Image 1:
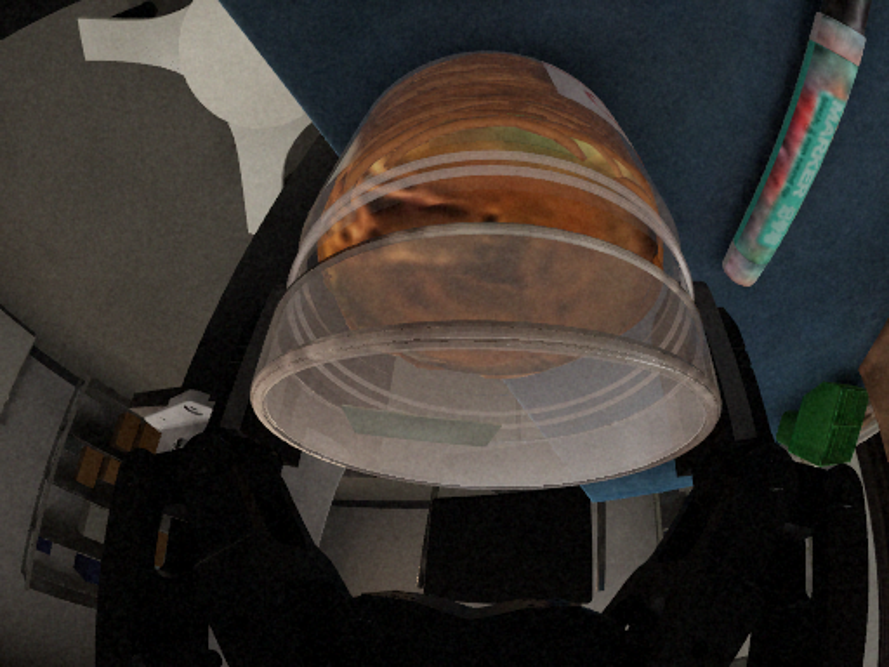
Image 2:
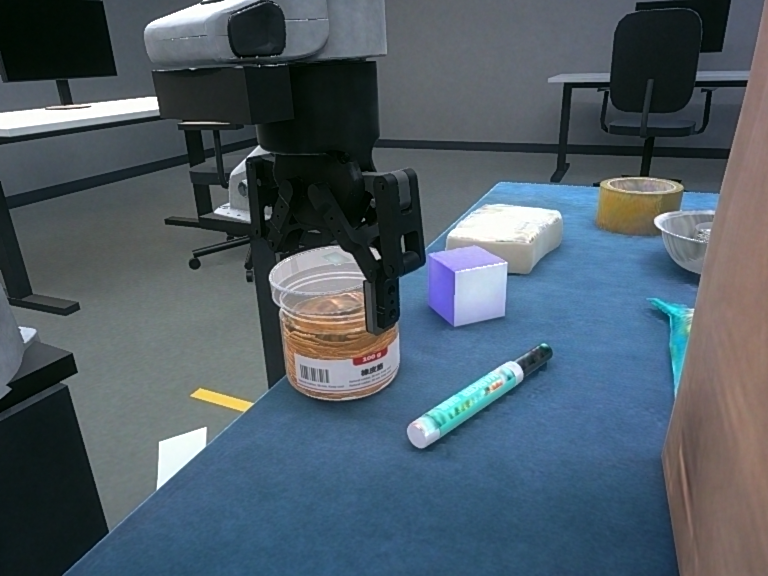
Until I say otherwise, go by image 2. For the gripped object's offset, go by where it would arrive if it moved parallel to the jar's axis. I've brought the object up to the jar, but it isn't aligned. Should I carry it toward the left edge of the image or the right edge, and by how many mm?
The right edge, 2.9 mm

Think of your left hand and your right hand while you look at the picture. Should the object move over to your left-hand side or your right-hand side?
It should move over to the right-hand side.

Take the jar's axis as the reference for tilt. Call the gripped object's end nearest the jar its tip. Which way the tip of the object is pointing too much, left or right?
It points too much to the right.

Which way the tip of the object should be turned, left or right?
It should be turned to the left.

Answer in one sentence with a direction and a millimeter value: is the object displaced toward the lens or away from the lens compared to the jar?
It is displaced 1.6 mm toward the lens.

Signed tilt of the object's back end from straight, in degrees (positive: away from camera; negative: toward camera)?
-2°

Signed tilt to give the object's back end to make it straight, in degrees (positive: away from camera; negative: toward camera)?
+2°

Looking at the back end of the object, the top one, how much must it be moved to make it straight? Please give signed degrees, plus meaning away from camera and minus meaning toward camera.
+2°
